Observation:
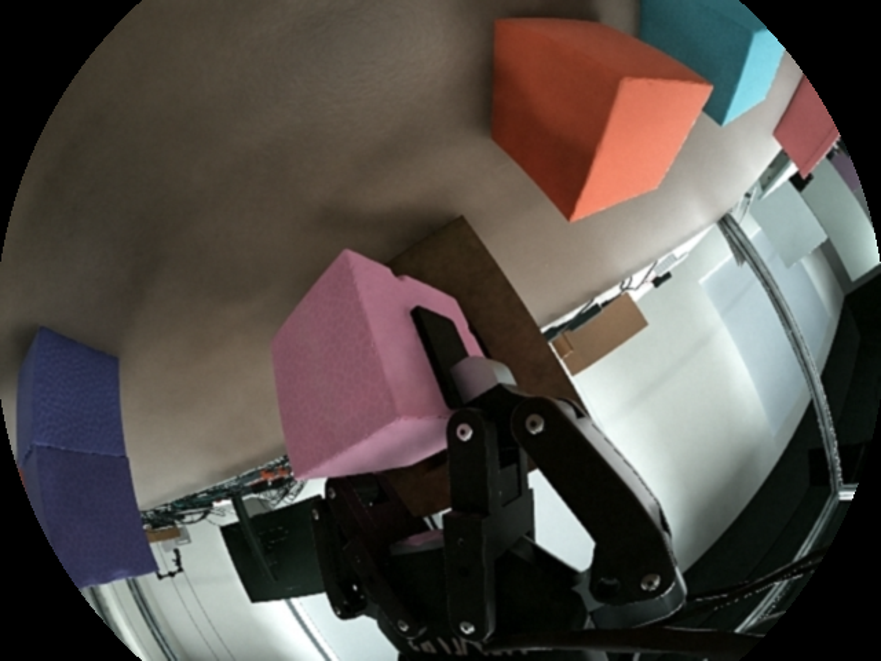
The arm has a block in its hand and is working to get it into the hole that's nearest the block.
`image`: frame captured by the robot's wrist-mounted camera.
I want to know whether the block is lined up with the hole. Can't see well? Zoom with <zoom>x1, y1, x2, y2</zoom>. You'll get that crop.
<zoom>270, 210, 610, 550</zoom>
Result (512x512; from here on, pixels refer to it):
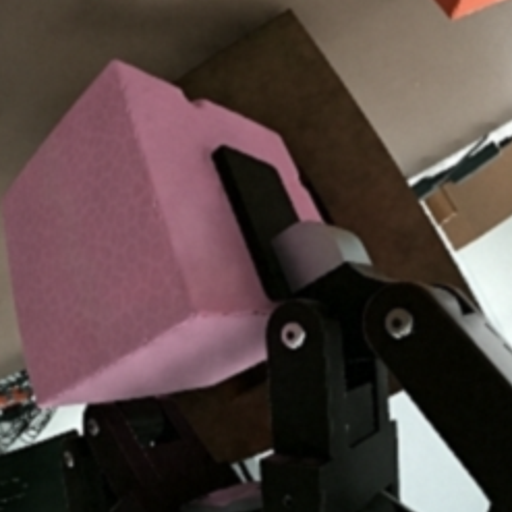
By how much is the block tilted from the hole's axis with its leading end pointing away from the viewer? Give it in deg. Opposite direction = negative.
-19
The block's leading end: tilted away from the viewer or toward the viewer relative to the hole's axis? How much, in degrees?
toward, 19°
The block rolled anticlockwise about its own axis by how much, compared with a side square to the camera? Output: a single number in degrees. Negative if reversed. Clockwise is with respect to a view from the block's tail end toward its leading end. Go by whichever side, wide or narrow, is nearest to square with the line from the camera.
32
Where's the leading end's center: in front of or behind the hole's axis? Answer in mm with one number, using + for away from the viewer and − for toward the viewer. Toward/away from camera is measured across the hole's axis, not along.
3
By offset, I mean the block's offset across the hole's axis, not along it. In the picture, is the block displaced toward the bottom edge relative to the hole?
No
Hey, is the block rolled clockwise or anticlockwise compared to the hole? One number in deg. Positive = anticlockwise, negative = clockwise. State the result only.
-1
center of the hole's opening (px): [265, 286]
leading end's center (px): [244, 263]
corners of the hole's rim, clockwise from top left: [157, 249], [301, 163], [390, 323], [229, 402]
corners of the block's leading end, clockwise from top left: [158, 230], [279, 132], [367, 306], [212, 385]
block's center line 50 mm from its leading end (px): [113, 252]
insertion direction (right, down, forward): [0.29, 0.20, 0.93]
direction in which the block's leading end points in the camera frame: [0.58, 0.18, 0.79]
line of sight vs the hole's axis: 16°
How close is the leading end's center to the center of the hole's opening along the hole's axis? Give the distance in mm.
Unclear at this size: roughly 3 to 19 mm. A closer look would settle it.
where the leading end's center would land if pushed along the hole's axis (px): [257, 265]
